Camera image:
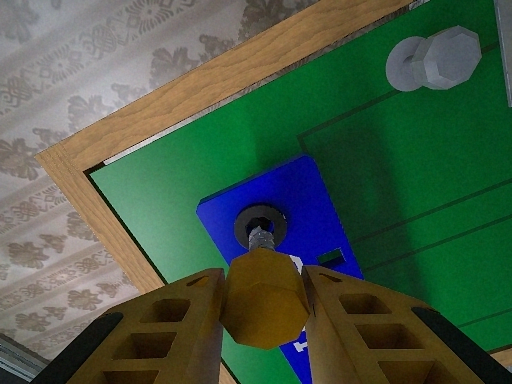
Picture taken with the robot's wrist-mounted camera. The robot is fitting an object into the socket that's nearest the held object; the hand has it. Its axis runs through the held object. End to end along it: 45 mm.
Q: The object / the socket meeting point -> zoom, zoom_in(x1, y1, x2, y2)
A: zoom_in(190, 190, 300, 300)
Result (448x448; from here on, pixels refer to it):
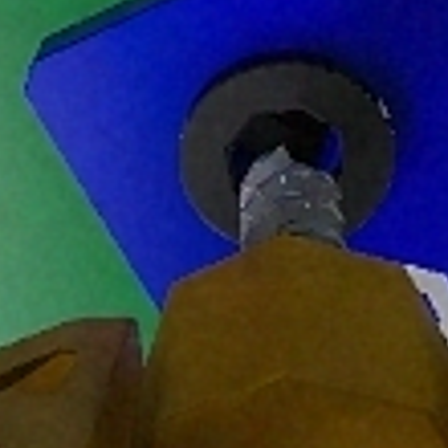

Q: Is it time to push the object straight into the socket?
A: Yes. It's lined up and straight, so slide it straight in.
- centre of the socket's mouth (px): [286, 162]
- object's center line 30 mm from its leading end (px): [297, 377]
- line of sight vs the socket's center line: 28.8 degrees
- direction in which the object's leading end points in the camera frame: [0.00, -0.37, 0.93]
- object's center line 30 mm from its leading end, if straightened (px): [297, 372]
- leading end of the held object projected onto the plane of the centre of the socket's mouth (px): [288, 159]
